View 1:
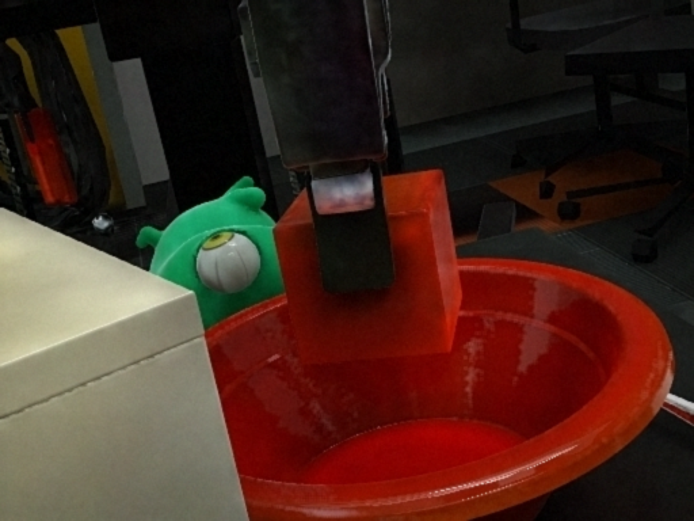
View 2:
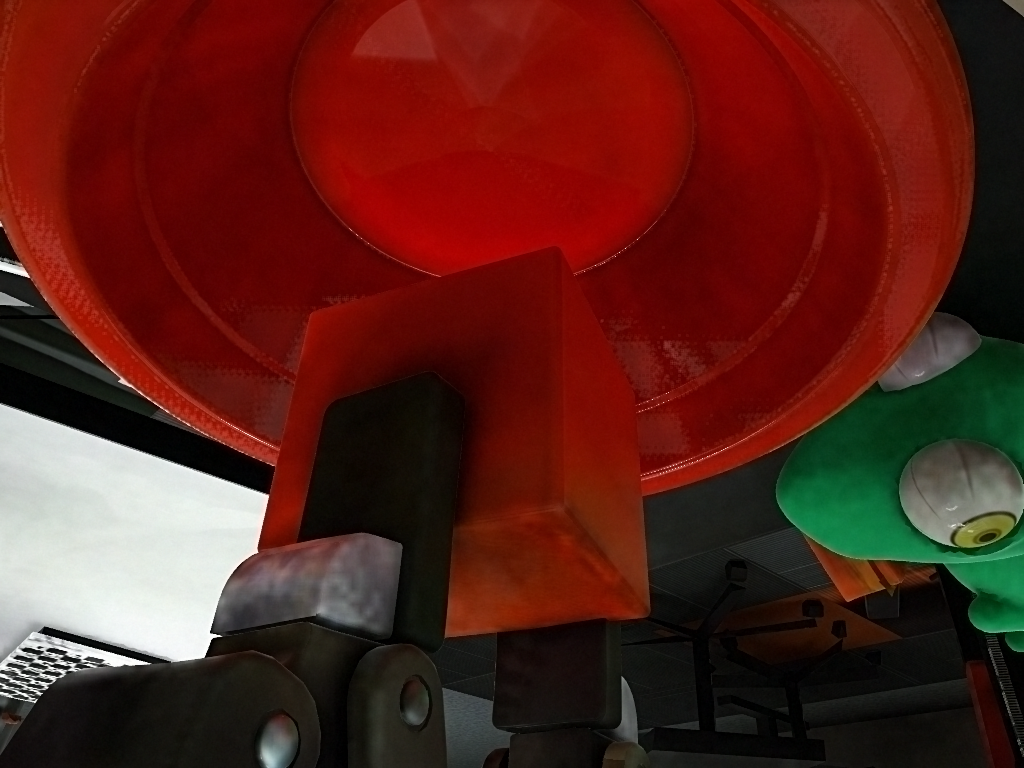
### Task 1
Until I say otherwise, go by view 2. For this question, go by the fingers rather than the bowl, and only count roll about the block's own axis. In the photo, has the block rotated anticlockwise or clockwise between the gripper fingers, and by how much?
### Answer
It has rotated 8° clockwise between the fingers.
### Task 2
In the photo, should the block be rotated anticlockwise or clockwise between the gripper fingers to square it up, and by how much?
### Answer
It should be rotated 8° anticlockwise between the fingers.
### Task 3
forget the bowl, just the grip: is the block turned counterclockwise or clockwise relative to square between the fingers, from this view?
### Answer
clockwise
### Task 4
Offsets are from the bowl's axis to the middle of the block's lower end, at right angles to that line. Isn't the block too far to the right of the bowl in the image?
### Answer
Yes
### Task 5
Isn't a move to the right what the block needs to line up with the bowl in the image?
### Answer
No
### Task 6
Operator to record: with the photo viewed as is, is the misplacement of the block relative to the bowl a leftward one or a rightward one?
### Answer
Rightward
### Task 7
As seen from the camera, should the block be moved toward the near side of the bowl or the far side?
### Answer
near
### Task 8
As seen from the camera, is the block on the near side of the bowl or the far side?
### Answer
far
